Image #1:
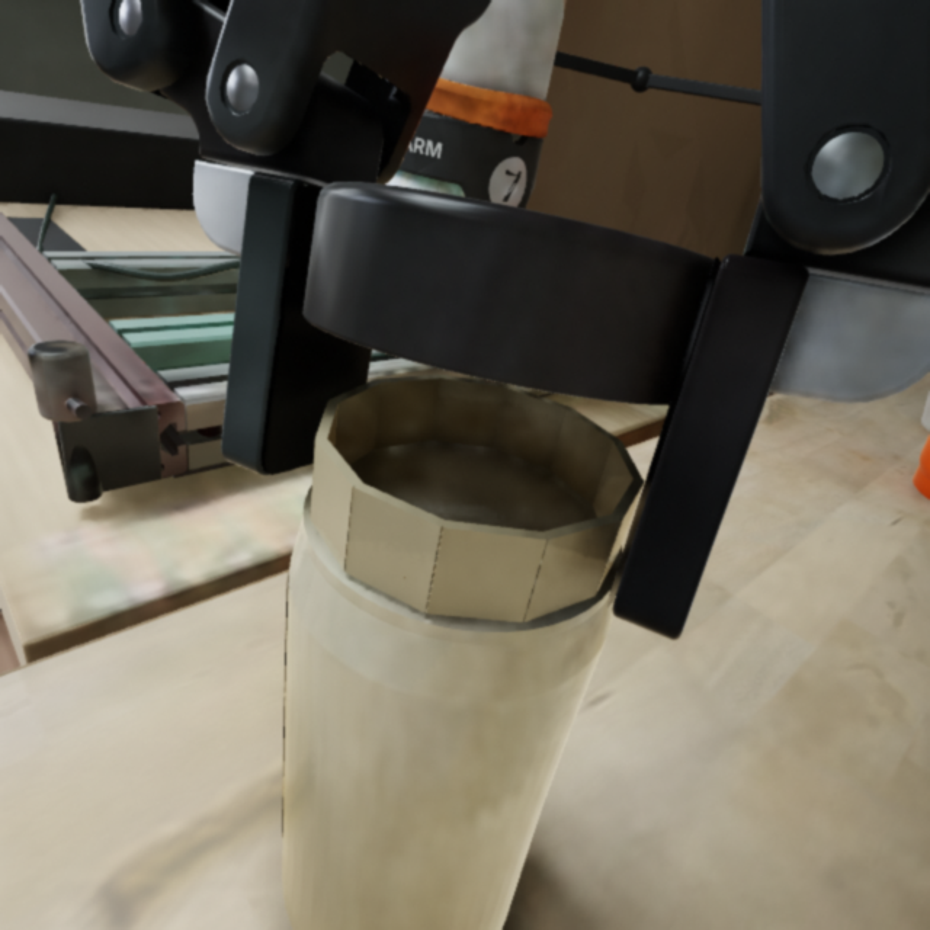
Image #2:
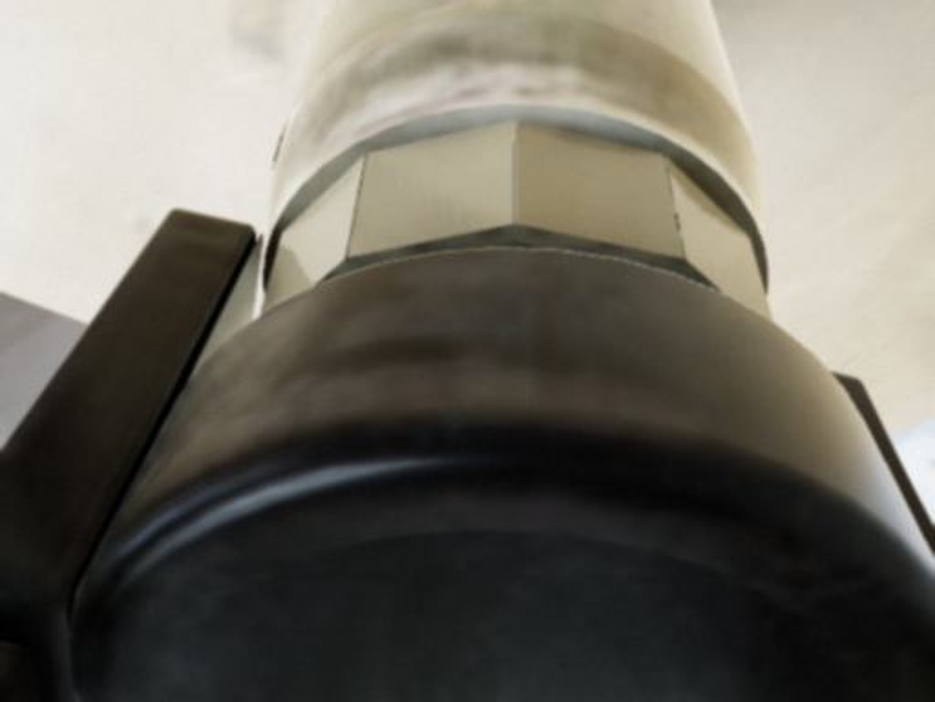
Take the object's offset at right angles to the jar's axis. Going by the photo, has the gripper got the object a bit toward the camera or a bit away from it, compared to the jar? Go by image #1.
A bit away from the camera, 2.1 mm.
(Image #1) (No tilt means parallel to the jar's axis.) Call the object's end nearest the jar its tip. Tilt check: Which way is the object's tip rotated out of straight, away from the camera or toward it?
The tip is rotated 12.9° toward the camera.
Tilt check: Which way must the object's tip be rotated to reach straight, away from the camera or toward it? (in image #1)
The tip must be rotated 12.9° away from the camera.
